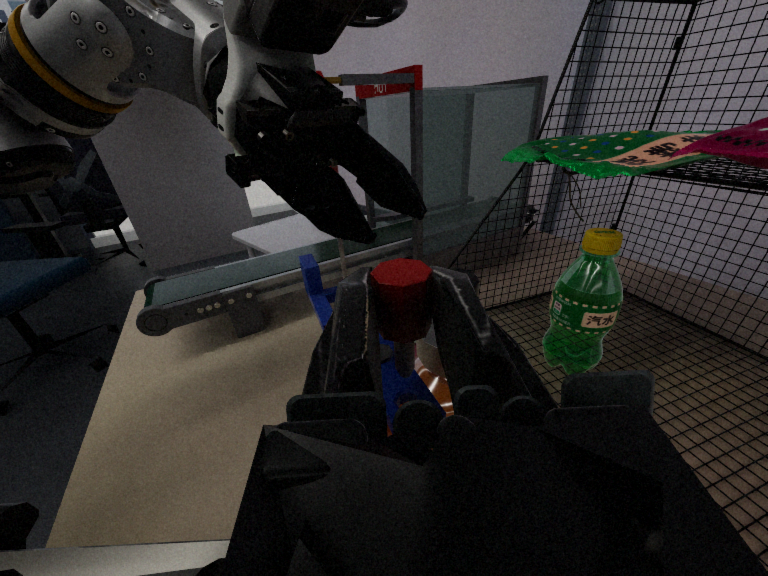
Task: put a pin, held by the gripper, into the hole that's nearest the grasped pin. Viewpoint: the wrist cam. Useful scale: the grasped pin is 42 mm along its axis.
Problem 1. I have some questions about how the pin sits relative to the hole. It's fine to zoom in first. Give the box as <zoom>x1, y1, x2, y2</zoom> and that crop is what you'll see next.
<zoom>320, 260, 490, 430</zoom>
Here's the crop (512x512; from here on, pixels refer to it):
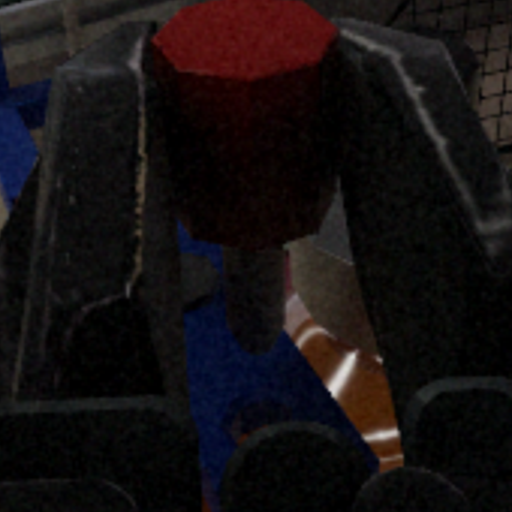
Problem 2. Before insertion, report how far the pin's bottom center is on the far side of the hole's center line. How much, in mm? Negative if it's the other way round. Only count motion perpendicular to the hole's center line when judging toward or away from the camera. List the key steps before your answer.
Bottom at (256, 343), hole at (267, 423)
Gap along the axis ≈ 5.1 mm
Pushed straight in, it lands at (258, 374)
Its miss has a component of 49.5 px further from the camera
Scale that way ≈ 6.58 px/mm
Offset = 49.5 / 6.58 = 7.5 mm
So: 7.5
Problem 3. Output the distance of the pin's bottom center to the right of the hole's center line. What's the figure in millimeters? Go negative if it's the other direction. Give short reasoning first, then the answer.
Bottom at (256, 343), hole at (267, 423)
Gap along the axis ≈ 5.1 mm
Pushed straight in, it lands at (258, 374)
Its miss has a component of 7.3 px to the left
Scale that way ≈ 8.4 px/mm
Offset = 7.3 / 8.4 = 0.9 mm
So: -0.9
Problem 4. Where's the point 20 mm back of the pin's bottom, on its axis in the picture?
(251, 211)
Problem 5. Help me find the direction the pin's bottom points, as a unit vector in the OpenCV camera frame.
[0.06, 0.86, 0.50]
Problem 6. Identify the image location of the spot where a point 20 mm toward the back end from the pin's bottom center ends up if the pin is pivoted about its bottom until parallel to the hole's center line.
(251, 210)
